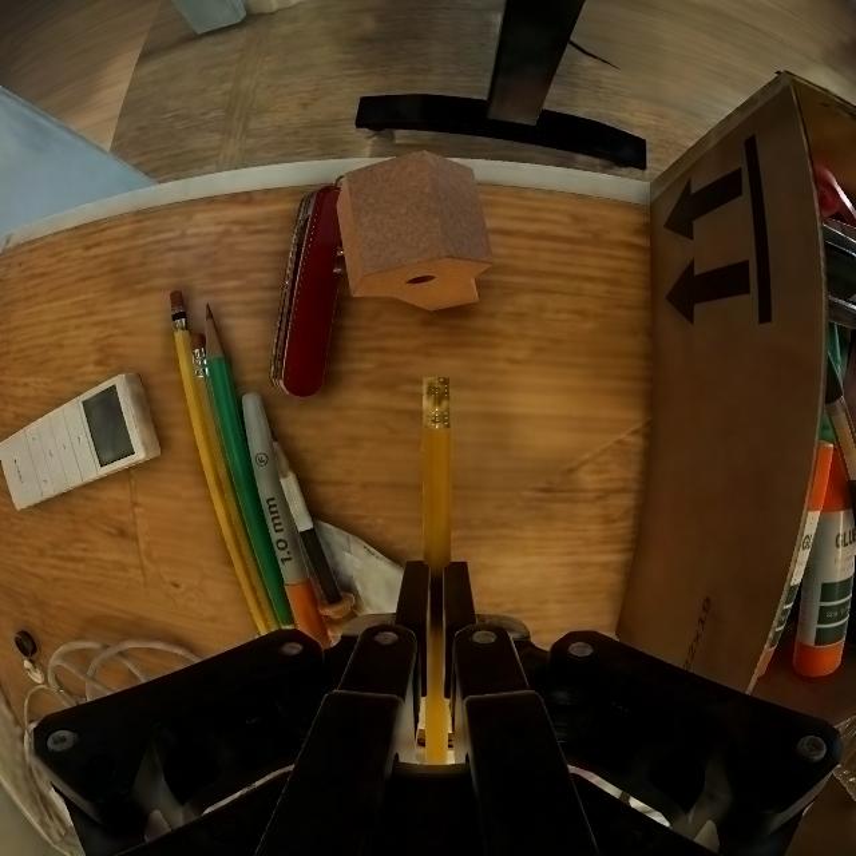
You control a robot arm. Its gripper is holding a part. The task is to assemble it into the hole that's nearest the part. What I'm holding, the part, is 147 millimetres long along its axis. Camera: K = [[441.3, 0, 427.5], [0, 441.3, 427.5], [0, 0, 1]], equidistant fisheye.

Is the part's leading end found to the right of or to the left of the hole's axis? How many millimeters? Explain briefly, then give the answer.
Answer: Leading end at (436, 377), hole at (420, 279)
Gap along the axis ≈ 27.7 mm
Pushed straight in, it lands at (417, 276)
Its miss has a component of 2.0 px to the left
Scale that way ≈ 3.67 px/mm
Offset = 2.0 / 3.67 = 0.5 mm
Answer: Left, 0.5 mm
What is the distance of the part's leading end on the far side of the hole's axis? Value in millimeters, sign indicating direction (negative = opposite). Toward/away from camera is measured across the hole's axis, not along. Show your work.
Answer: Leading end at (436, 377), hole at (420, 279)
Gap along the axis ≈ 27.7 mm
Pushed straight in, it lands at (417, 276)
Its miss has a component of 3.4 px nearer to the camera
Scale that way ≈ 0.78 px/mm
Offset = 3.4 / 0.78 = 4.4 mm
Answer: -4.4
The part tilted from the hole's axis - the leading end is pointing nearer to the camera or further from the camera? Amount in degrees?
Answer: Further, 2 degrees
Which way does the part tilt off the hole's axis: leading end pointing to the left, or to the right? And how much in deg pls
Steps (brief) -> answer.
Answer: Leading end at (436, 377)
50 mm back along its center line: (437, 556)
If it were straight, that would be at (467, 551)
The difference has a component of 30.7 px to the left
At about 3.52 px/mm, that's 30.7 / 3.52 = 8.7 mm
Its back end leans asin(8.7 / 50) = 10° that way, so its leading end points to the right
Answer: Right, 10 degrees
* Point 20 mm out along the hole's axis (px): (433, 349)
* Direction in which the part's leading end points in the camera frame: [-0.01, -1.00, -0.09]
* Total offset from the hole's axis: 4.5 mm
